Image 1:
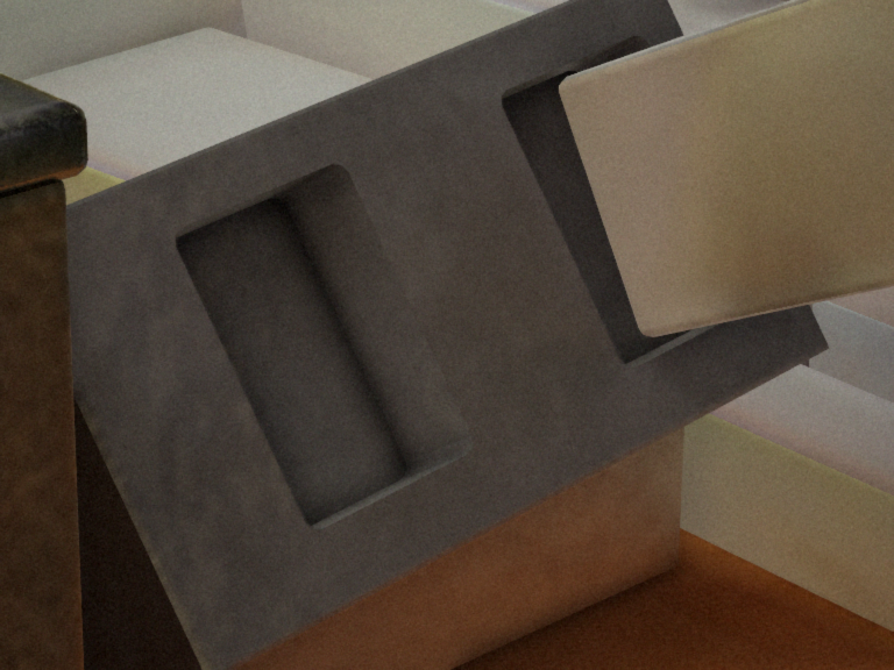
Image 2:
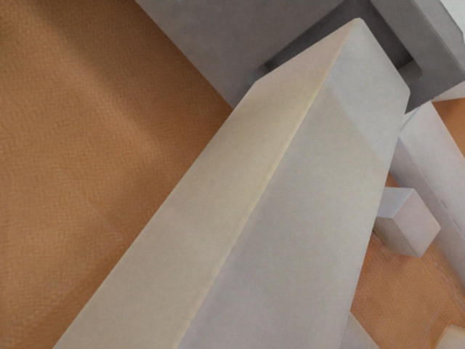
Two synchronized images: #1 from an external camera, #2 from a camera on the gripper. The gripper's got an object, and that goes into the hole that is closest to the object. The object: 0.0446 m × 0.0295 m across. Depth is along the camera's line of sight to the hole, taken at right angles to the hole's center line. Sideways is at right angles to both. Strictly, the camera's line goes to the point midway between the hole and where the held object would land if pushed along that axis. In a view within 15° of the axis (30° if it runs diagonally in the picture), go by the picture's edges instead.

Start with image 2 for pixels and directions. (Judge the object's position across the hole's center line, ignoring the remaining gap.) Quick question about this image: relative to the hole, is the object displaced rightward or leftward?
It's displaced rightward.
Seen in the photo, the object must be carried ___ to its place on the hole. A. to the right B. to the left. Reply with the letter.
B
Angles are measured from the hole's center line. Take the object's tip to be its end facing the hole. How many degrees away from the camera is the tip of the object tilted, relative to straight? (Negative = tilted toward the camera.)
-4.3°
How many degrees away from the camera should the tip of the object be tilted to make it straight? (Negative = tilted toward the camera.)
4.3°
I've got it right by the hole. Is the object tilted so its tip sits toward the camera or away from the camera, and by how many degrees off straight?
Tip toward the camera, 4.3°
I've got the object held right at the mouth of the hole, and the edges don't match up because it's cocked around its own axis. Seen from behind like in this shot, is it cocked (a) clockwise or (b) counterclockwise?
a
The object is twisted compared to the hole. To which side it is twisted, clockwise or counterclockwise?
Clockwise
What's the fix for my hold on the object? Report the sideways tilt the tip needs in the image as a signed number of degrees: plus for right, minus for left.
-4.6°
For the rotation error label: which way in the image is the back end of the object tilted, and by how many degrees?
Left, 4.6°
